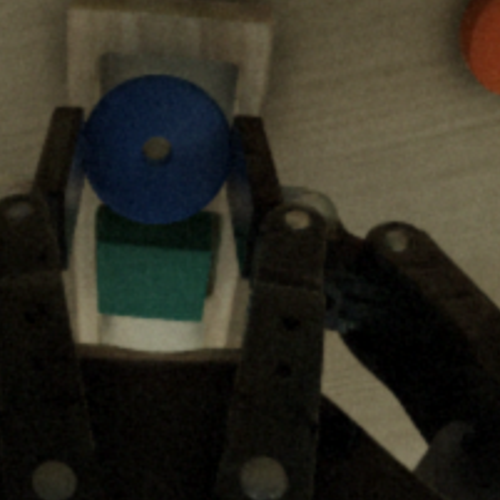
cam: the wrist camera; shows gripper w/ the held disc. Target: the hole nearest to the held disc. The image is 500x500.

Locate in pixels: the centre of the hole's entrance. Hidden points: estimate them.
x=165, y=120
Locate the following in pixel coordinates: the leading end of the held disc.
x=156, y=144
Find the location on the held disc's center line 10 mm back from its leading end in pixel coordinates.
x=157, y=151
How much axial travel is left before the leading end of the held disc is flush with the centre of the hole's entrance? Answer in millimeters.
12.6 mm
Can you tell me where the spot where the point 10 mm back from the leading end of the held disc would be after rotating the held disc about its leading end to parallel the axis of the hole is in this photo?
x=153, y=166
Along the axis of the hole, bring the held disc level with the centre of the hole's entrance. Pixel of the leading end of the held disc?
x=159, y=119
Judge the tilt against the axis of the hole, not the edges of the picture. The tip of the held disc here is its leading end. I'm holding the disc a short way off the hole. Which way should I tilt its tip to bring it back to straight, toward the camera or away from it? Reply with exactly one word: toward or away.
toward
